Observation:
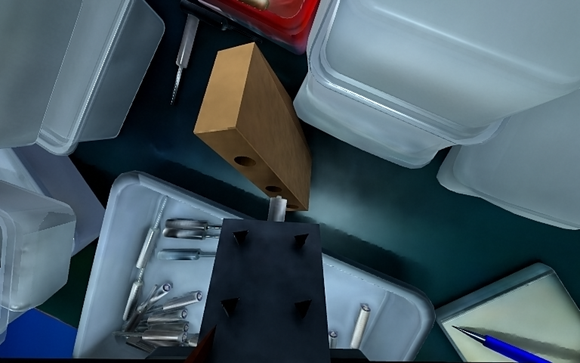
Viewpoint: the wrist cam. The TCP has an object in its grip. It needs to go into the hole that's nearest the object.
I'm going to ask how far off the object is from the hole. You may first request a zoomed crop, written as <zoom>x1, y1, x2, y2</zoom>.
<zoom>210, 160, 310, 260</zoom>
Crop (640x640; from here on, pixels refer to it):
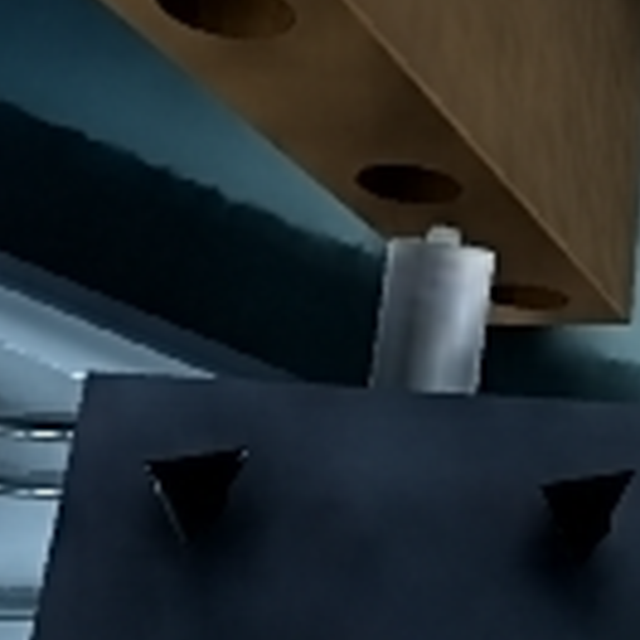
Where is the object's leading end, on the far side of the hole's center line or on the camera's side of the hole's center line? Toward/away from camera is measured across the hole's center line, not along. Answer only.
Camera's side
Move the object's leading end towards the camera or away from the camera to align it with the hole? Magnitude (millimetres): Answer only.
Away, 4.4 mm
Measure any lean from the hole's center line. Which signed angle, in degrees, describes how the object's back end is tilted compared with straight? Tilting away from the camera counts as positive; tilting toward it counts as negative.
+15°
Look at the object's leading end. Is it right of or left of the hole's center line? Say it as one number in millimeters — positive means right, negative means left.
4.2
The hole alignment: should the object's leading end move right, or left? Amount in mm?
Left, 4.2 mm
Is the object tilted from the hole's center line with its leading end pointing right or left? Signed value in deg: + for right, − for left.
1
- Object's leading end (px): (445, 227)
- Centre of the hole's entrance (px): (409, 184)
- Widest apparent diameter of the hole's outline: 109 px
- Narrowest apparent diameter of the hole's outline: 37 px
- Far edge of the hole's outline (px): (407, 202)
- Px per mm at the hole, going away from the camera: 3.3
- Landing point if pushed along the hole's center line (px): (451, 175)
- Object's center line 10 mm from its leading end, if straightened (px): (433, 324)
